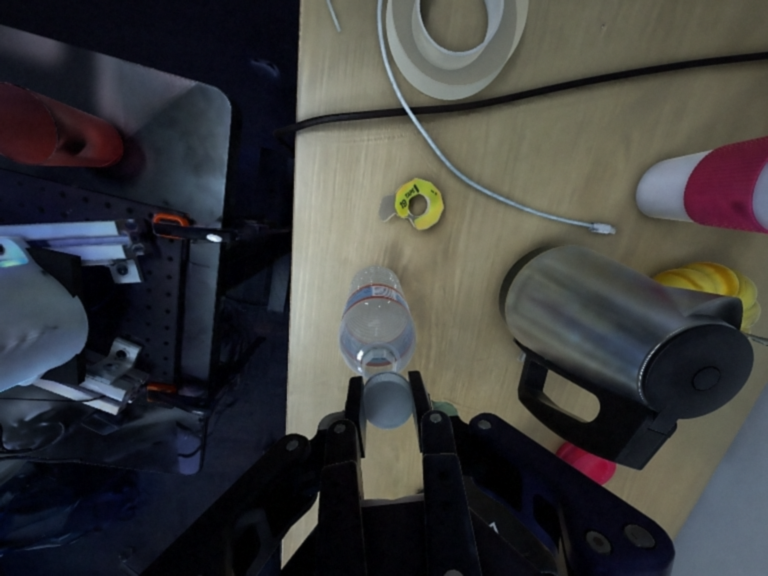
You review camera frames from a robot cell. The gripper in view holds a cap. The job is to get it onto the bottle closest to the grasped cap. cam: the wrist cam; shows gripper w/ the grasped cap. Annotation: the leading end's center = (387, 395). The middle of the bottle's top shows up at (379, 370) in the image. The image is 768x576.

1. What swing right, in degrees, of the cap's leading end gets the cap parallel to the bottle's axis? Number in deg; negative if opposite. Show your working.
Leading end at (387, 395)
10 mm back along its center line: (387, 403)
If it were straight, that would be at (388, 407)
The difference has a component of 0.4 px left
At about 1.86 px/mm, that's 0.4 / 1.86 = 0.2 mm
Its tail end leans asin(0.2 / 10) = 1° that way, so its leading end points right
Answer: -1

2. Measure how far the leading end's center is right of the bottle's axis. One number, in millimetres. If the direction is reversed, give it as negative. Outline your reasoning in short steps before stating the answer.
Leading end at (387, 395), bottle at (379, 370)
Gap along the axis ≈ 26.0 mm
Pushed straight on, it lands at (385, 369)
Its miss has a component of 6.3 px right
Scale that way ≈ 1.51 px/mm
Offset = 6.3 / 1.51 = 4.2 mm
Answer: 4.2

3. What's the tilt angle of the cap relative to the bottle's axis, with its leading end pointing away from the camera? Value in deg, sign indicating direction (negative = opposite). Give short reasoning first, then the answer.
If it were straight, the cap would be seen about 38° from end-on
It's seen about 25° from end-on
Its tail end leans 38 - 25 = 13° towards the camera, so its leading end points away from the camera
Answer: 13
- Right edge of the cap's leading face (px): (412, 393)
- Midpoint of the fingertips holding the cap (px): (386, 387)
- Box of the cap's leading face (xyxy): [362, 370, 412, 419]
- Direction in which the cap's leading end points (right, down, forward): [-0.01, -0.07, 1.00]
